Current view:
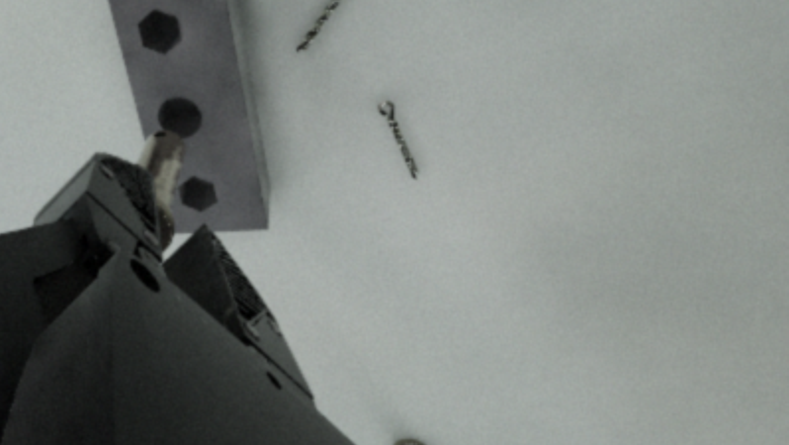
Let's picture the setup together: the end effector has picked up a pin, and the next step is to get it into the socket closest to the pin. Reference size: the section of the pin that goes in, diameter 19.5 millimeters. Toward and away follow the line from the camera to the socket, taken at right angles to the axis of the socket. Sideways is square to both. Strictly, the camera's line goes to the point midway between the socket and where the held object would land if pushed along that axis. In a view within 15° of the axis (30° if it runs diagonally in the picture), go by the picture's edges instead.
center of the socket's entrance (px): (179, 118)
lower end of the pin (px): (165, 148)
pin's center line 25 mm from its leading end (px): (156, 174)
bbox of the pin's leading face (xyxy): [145, 129, 186, 167]
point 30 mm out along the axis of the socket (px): (167, 144)
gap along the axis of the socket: 37 mm
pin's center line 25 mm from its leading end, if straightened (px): (152, 177)
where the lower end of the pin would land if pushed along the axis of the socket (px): (180, 115)
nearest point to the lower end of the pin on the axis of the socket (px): (164, 151)

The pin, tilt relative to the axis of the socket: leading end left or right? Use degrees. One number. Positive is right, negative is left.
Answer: -2
